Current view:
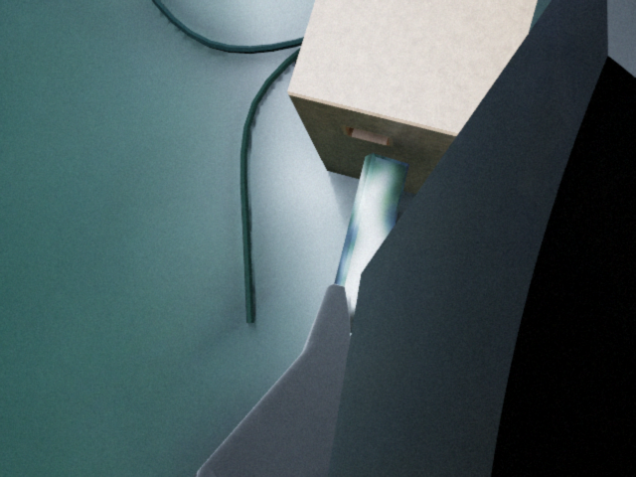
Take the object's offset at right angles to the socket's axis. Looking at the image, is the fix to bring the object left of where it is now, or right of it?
The fix is to bring it left.
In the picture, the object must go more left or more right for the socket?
More left
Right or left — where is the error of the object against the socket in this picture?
Right
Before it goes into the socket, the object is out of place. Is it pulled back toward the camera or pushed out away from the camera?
Pulled back
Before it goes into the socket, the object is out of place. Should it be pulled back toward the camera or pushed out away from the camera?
Pushed out
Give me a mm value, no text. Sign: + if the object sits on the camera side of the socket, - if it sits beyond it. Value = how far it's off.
1.7
